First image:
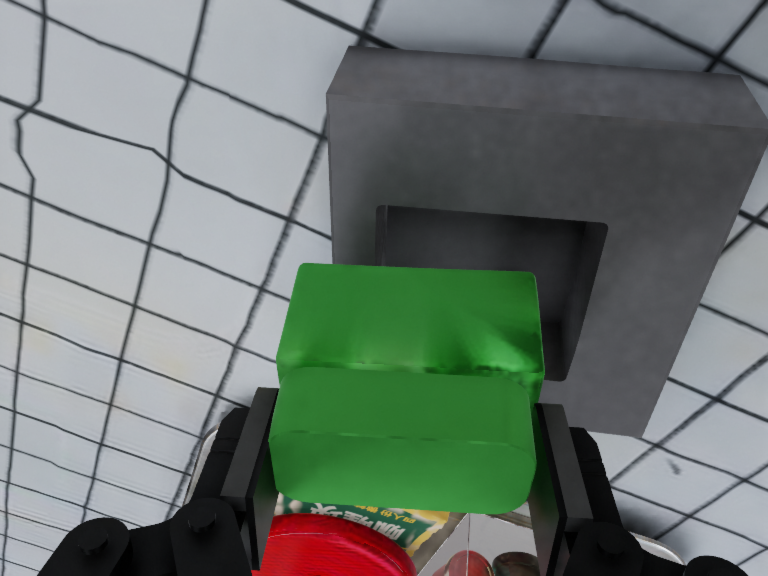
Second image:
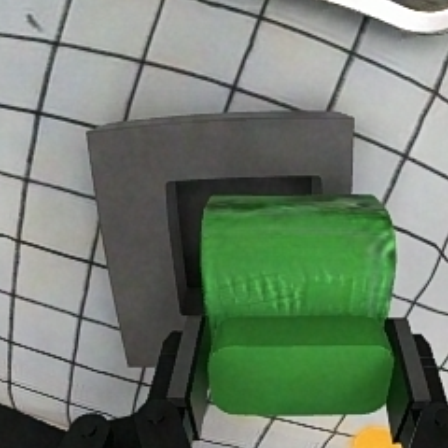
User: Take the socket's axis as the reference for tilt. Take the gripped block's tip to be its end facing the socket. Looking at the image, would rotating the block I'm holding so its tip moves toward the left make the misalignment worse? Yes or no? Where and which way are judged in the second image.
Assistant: No
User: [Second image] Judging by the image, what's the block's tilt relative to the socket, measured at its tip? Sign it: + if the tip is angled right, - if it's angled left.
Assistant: 4°
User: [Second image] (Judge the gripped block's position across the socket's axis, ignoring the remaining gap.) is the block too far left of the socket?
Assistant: no
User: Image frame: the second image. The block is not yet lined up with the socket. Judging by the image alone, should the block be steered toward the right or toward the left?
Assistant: Toward the left
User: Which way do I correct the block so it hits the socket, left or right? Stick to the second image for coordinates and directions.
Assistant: left
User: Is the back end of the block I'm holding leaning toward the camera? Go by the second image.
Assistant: Yes.
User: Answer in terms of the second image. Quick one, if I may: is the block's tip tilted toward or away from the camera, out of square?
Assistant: Away
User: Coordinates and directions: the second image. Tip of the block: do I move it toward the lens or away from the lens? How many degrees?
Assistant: Toward the lens, 2°
